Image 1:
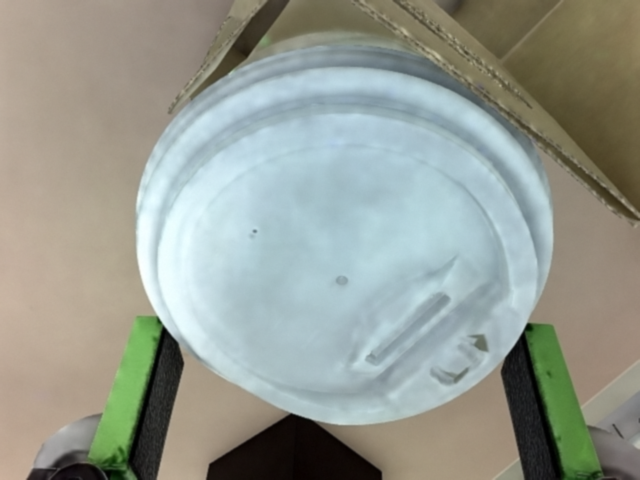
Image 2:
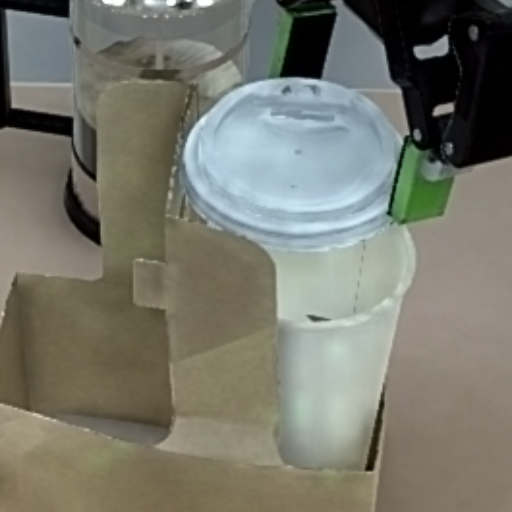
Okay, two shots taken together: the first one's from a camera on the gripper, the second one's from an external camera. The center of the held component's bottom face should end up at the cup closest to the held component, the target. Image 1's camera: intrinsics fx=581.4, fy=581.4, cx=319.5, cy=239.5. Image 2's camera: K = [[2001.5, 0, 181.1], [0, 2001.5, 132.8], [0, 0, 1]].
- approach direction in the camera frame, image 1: [0.02, -0.56, 0.83]
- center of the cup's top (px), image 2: (307, 249)
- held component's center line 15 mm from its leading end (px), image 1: (341, 294)
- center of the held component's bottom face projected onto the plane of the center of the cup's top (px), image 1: (339, 163)
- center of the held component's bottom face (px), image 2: (296, 172)
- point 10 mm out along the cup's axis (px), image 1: (339, 204)
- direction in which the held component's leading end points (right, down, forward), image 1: [0.03, -0.56, 0.83]
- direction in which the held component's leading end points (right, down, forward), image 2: [-0.02, 0.77, 0.64]
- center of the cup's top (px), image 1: (339, 187)
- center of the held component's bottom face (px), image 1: (341, 252)
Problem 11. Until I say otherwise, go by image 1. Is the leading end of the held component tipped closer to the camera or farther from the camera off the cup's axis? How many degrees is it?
0 degrees
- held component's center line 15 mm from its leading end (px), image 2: (298, 143)
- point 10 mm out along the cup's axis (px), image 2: (308, 230)
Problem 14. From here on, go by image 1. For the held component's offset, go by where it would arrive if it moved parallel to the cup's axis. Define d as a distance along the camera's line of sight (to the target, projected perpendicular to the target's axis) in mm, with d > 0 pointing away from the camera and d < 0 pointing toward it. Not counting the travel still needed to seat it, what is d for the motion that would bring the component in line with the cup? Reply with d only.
8
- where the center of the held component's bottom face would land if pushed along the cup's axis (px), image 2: (291, 255)
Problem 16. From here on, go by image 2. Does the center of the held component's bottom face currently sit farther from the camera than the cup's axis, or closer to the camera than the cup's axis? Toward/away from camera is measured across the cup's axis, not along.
closer
